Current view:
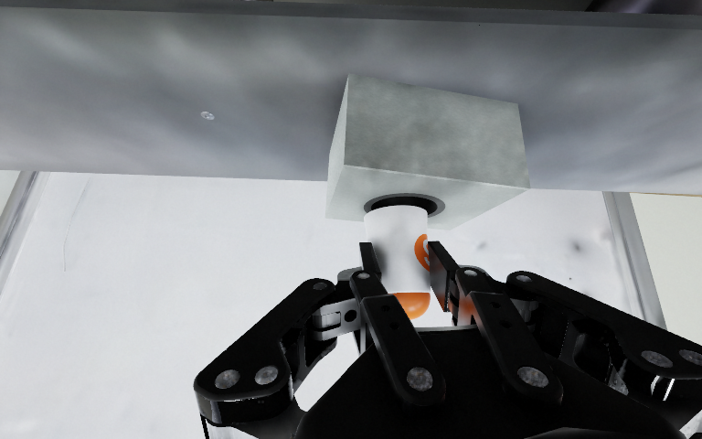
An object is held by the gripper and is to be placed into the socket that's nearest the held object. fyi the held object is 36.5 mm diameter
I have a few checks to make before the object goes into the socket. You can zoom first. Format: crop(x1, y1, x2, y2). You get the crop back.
crop(330, 110, 510, 290)
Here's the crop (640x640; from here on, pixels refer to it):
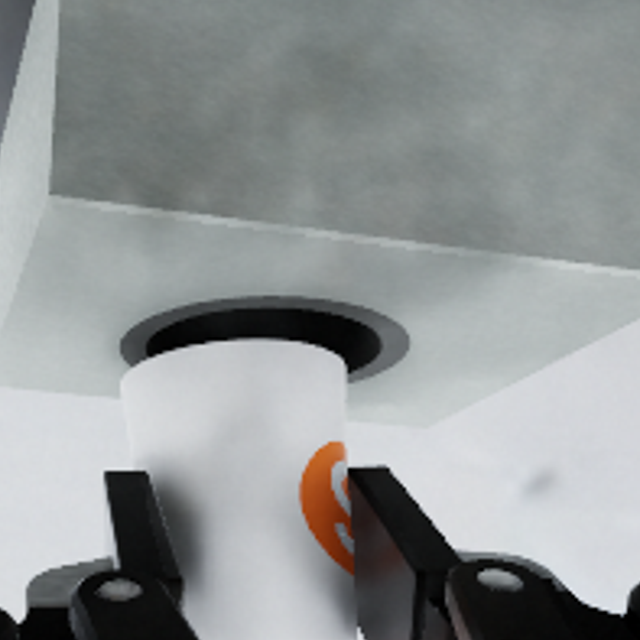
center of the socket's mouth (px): (261, 351)
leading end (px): (231, 380)
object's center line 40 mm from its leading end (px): (252, 628)
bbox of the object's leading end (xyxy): [120, 339, 345, 414]
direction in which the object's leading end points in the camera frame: [-0.03, -0.95, 0.32]
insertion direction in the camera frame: [0.04, -0.95, 0.30]
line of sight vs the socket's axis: 70°
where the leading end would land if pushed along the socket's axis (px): (231, 358)
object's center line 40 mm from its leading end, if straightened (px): (232, 628)
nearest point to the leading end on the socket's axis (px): (261, 373)
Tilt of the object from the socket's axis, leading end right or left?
left
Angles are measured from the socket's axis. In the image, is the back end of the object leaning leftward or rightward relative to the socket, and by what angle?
Rightward, 4°
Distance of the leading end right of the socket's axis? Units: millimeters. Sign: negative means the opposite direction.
-4.9
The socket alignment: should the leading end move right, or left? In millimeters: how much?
right, 4.9 mm
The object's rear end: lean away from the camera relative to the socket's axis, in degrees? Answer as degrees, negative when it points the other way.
-1
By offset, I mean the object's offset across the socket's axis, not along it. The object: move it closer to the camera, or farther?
Closer
